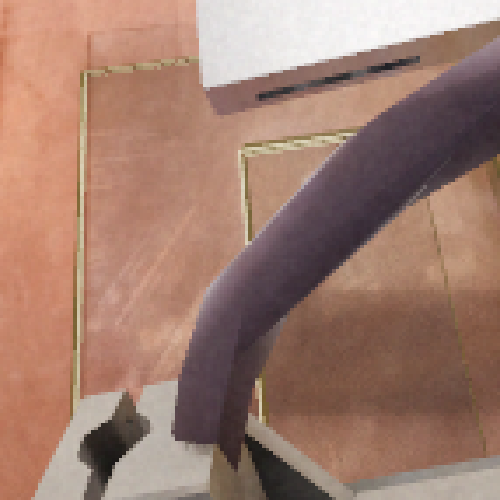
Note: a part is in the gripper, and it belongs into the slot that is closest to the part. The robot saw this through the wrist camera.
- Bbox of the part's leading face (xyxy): [240, 115, 409, 149]
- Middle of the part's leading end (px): (325, 132)

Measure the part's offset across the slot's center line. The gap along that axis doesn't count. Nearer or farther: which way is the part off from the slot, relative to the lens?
Nearer

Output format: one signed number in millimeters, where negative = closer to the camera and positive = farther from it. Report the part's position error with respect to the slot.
-2.3
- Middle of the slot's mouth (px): (337, 78)
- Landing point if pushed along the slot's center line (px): (315, 76)

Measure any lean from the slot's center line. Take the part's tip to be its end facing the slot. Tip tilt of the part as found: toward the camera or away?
As found, the tip is tilted 2° toward the camera.

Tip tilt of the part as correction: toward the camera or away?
As correction, the tip should be tilted 2° away from the camera.
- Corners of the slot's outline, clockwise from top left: (255, 94), (418, 55), (419, 62), (258, 101)
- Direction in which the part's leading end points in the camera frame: [-0.15, -0.92, 0.37]
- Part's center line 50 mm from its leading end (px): (348, 282)

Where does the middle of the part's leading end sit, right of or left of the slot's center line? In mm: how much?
Left, 6.5 mm
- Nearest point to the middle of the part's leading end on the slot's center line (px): (347, 134)
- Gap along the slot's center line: 22.4 mm
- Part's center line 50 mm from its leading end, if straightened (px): (350, 278)
